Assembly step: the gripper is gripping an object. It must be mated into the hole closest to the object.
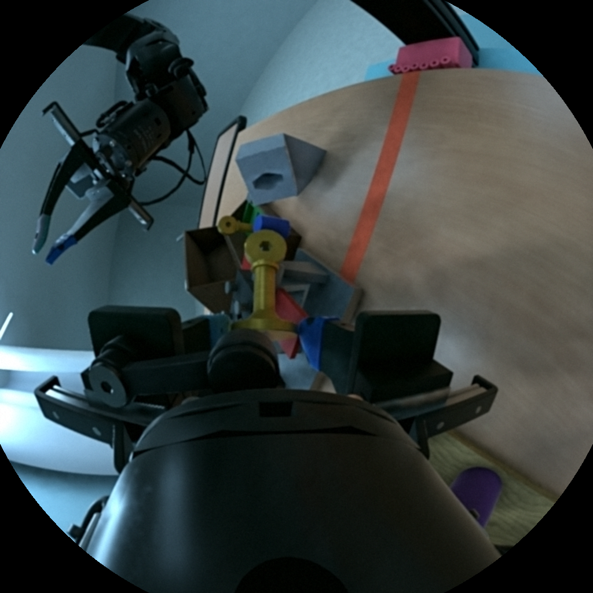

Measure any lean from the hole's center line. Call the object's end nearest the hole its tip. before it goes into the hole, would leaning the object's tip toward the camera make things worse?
yes
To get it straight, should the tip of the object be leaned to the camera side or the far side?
Lean it 13° to the far side.
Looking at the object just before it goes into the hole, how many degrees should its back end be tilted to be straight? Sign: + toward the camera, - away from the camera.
+13°
